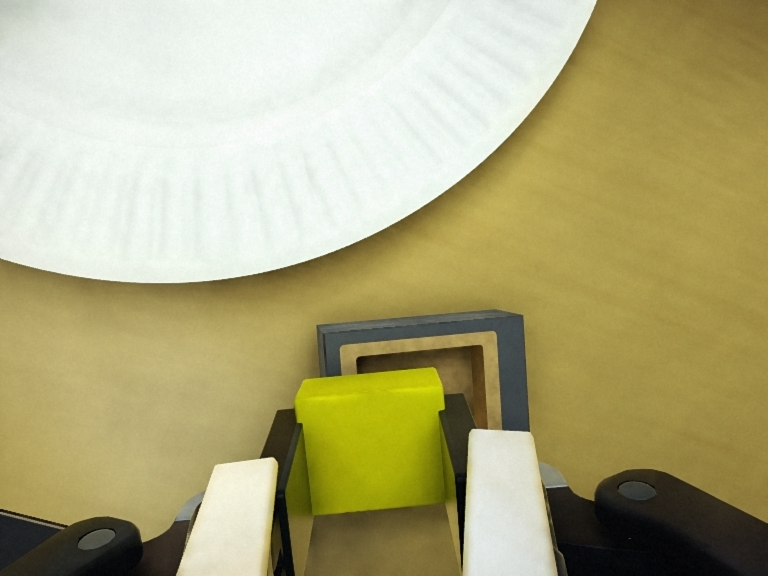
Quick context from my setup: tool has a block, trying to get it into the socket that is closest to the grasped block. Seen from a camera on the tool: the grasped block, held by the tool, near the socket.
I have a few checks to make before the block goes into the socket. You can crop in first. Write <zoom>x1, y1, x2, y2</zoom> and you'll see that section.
<zoom>80, 136, 520, 576</zoom>
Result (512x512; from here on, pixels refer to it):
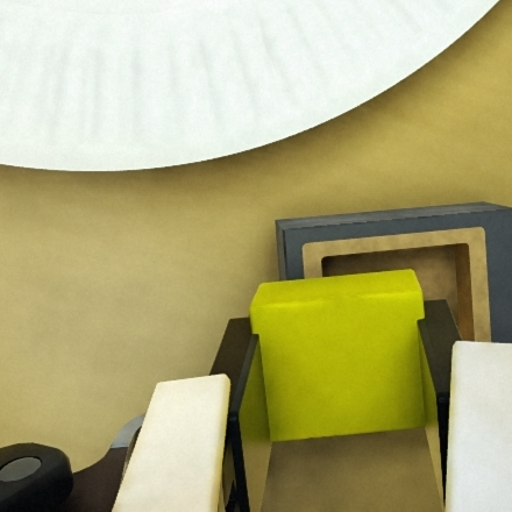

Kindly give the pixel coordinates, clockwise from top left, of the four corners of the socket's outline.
(320, 256), (468, 242), (476, 364), (329, 383)

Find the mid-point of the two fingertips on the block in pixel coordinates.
(343, 356)

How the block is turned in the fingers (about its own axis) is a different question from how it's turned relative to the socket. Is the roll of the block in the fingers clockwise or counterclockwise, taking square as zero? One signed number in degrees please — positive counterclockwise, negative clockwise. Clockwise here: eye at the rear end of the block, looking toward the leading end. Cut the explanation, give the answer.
0

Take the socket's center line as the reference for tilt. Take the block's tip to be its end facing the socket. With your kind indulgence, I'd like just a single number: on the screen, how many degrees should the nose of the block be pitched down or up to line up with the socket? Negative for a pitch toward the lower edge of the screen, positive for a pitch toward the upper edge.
-3°

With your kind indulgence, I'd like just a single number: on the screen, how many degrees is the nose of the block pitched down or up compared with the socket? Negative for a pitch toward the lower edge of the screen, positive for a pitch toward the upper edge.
+3°

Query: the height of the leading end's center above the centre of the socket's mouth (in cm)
0.40 cm

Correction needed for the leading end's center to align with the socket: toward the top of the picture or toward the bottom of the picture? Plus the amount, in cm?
up, 0.39 cm

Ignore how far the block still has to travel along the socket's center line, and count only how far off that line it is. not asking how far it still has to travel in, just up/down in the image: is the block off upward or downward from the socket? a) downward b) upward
a

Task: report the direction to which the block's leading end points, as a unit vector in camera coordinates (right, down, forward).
[-0.01, -0.10, 0.99]

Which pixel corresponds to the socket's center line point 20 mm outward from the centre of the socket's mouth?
(426, 335)

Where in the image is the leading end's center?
(342, 337)

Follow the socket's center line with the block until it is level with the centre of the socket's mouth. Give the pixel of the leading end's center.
(339, 332)

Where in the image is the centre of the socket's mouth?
(400, 311)

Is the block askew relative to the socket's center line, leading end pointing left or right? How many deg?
right, 10 deg

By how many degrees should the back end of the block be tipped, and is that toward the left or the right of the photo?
10°, toward the right.

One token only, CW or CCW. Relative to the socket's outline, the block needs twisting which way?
CW

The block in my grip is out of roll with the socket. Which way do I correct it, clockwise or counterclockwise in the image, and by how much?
Clockwise, by 2°.

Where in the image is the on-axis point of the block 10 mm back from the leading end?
(342, 354)
